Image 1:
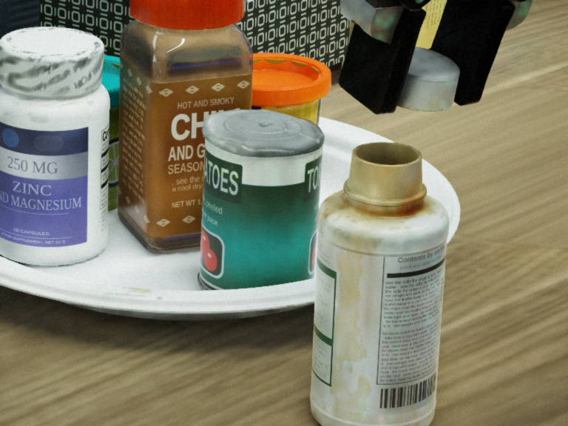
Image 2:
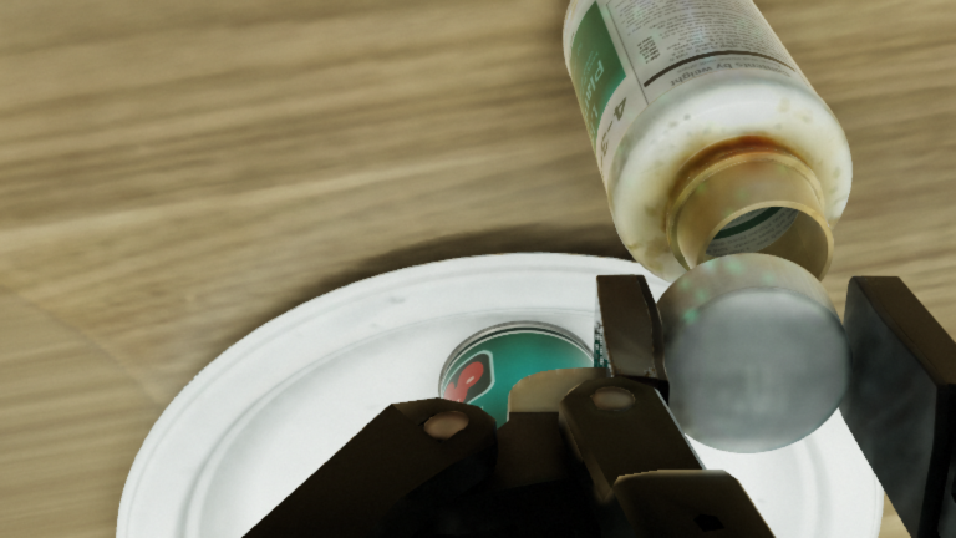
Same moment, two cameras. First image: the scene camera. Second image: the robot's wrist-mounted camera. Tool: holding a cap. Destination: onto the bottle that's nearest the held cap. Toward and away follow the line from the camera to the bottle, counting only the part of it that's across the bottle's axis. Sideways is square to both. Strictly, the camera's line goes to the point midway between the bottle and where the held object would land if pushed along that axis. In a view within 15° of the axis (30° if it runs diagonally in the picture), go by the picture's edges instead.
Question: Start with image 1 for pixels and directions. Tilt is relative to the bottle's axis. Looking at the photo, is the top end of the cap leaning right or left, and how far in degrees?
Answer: Right, 10°

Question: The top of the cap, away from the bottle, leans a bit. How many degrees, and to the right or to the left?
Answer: 10° to the right

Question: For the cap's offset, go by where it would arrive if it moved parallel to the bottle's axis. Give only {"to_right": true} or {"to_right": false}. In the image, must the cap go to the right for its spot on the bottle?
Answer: {"to_right": false}

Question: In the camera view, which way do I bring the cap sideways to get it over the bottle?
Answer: To the left

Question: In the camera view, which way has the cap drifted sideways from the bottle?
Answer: To the right

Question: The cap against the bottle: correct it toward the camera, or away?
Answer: toward the camera

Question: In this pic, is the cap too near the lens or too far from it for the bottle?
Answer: Too far

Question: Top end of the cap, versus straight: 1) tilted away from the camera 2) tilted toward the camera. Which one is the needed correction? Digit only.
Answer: 1

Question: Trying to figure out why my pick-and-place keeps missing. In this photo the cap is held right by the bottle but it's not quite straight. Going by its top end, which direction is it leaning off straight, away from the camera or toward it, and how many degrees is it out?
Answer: Toward the camera, 4°
